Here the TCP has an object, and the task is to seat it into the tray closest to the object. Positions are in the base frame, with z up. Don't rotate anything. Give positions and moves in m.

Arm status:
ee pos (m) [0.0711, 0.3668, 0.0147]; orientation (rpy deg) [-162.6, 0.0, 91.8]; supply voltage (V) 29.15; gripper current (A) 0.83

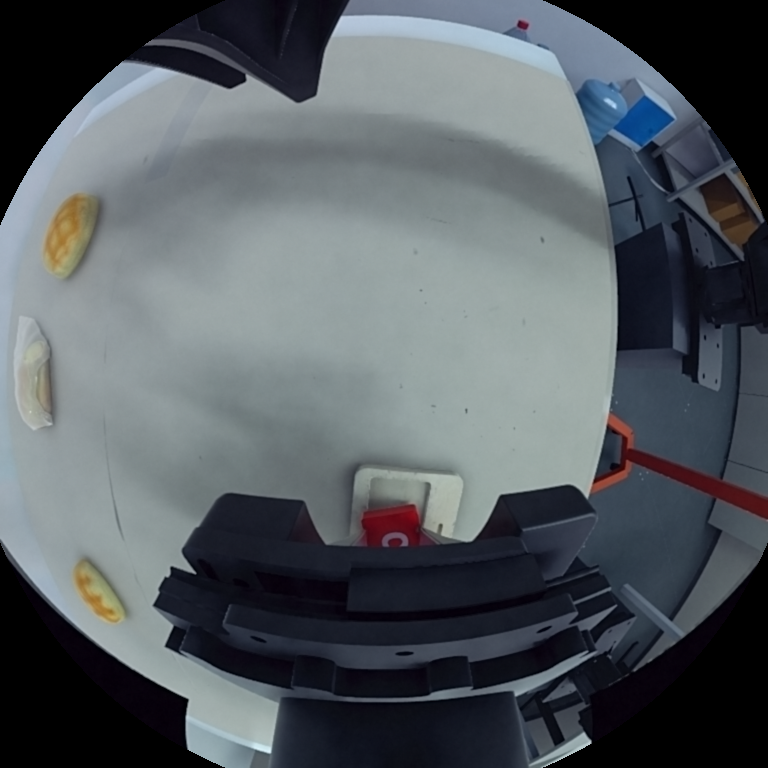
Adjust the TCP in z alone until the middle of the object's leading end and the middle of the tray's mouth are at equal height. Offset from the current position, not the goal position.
[0.0000, 0.0000, -0.0006]
